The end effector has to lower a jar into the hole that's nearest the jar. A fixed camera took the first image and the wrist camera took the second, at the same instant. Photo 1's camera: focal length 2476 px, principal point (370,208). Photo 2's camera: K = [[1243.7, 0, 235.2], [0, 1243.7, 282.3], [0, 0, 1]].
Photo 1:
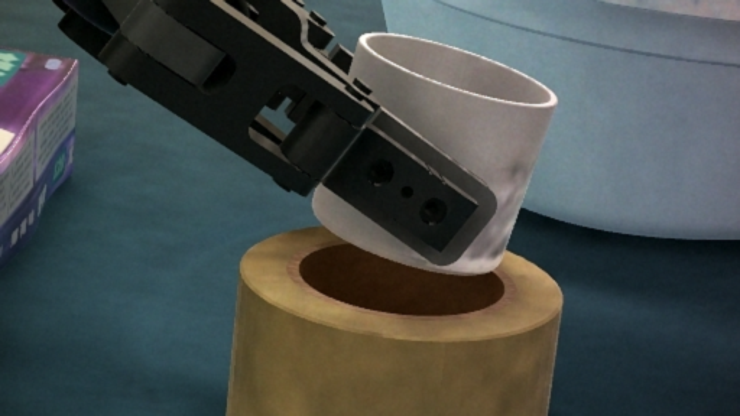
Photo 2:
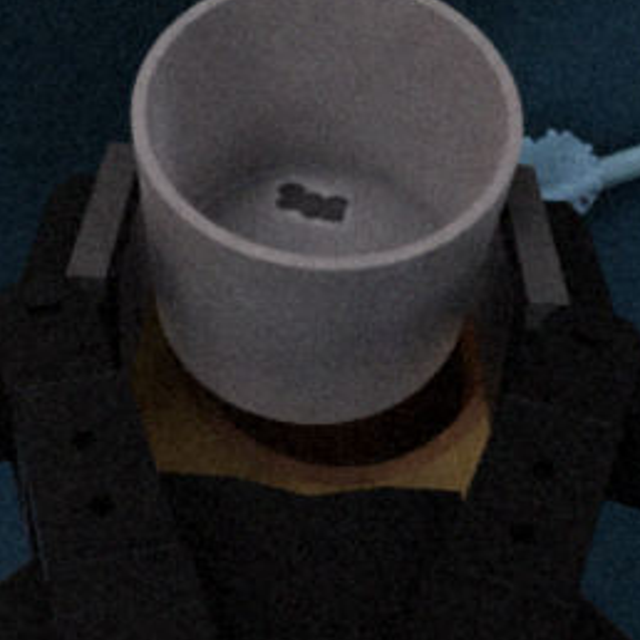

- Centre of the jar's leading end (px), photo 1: (403,239)
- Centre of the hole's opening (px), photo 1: (401,277)
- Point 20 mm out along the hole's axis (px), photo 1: (410,200)
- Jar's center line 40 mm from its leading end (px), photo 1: (453,86)
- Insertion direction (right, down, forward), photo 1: [-0.10, 0.94, 0.32]
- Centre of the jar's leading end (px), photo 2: (309,292)
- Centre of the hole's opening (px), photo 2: (338,315)
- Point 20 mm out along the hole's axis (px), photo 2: (349,270)
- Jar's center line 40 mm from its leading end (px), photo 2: (324,129)
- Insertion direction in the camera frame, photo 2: [0.00, 0.36, 0.93]
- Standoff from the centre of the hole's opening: 8.1 mm
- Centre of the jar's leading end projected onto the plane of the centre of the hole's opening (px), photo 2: (306,309)
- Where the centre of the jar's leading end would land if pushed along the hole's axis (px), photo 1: (400,270)
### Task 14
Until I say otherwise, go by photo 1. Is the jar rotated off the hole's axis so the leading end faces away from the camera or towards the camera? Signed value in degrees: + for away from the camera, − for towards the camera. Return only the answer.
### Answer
-4
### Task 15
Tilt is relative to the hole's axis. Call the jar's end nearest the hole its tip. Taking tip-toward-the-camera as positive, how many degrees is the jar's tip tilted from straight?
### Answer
4 degrees
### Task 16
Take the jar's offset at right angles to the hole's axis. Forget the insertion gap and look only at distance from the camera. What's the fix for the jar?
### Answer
Move it toward the camera.
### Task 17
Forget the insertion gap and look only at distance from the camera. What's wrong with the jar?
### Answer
Too far from the camera.
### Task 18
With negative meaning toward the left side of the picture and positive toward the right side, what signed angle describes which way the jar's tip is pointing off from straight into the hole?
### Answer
-11°
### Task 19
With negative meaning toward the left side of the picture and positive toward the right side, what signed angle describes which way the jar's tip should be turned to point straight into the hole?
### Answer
+11°
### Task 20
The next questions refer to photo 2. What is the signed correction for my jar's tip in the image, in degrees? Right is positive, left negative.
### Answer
-3°
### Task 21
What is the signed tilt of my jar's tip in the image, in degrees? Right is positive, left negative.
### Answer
3°
